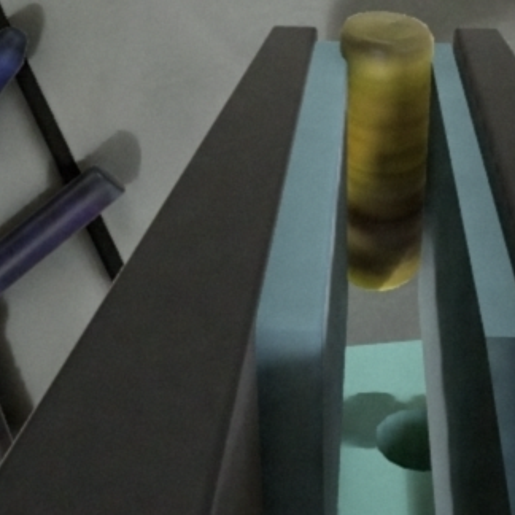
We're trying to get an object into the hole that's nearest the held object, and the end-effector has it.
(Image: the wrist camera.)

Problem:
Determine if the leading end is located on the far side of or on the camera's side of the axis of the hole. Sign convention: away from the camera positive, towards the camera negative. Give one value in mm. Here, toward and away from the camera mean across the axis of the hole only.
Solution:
-0.6
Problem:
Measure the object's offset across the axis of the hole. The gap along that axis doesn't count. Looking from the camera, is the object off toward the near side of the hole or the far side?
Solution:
Near side
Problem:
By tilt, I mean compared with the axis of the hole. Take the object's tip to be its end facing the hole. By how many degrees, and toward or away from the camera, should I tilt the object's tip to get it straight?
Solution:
15 degrees, toward the camera.
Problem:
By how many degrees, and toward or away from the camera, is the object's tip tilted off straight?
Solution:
15 degrees, away from the camera.
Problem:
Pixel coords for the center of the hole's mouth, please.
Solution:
(420,438)
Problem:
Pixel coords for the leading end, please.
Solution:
(380,272)
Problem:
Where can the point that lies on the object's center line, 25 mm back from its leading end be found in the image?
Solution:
(388,48)
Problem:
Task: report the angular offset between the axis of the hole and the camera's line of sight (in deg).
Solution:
53°
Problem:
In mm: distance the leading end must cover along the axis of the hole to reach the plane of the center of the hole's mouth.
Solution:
19.0 mm
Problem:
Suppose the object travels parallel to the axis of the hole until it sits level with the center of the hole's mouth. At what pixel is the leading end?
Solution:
(375,439)
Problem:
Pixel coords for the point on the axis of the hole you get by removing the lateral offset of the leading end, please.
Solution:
(427,271)
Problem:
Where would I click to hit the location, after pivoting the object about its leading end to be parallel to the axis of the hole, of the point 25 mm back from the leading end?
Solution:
(387,28)
